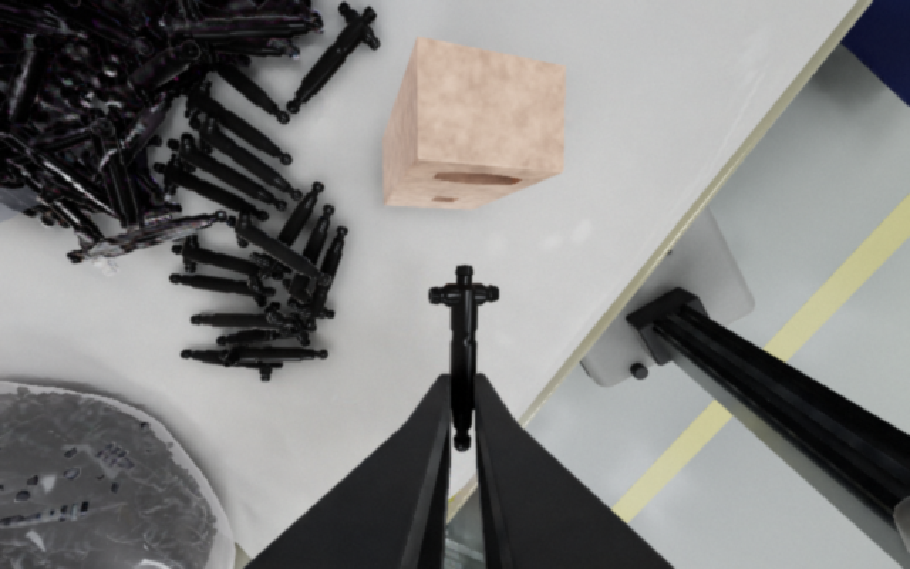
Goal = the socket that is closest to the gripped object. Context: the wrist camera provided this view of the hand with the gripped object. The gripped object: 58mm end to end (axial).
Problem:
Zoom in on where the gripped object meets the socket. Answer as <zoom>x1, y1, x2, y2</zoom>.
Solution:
<zoom>270, 60, 690, 480</zoom>
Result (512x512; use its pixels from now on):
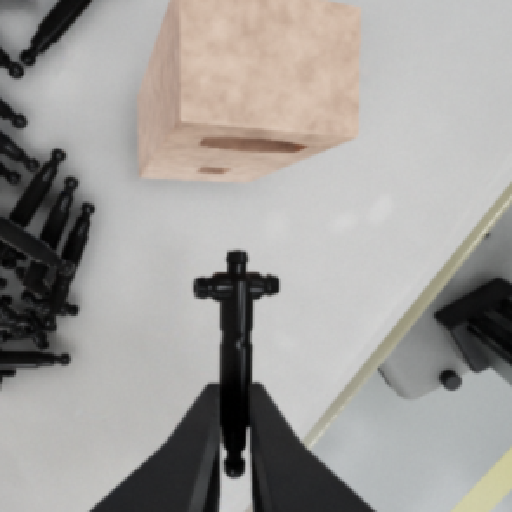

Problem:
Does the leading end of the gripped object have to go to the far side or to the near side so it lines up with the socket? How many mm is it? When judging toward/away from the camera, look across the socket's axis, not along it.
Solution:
Far side, 0.6 mm

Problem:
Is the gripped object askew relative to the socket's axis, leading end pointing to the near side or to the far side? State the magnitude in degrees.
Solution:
Near side, 4°

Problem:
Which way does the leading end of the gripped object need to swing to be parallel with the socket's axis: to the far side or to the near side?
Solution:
Far side

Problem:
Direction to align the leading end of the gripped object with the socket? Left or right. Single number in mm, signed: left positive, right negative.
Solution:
-3.7

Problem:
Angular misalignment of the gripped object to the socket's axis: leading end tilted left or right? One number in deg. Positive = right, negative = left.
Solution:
1

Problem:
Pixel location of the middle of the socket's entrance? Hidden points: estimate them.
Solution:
(253, 145)

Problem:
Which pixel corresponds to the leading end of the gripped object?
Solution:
(237, 250)

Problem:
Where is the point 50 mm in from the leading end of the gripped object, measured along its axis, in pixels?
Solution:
(234, 445)

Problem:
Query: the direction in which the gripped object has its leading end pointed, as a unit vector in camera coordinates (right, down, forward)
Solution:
[0.01, -0.99, -0.12]

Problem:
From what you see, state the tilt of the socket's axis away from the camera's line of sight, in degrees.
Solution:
77°

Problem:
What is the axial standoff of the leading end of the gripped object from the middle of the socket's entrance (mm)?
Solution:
25.2 mm
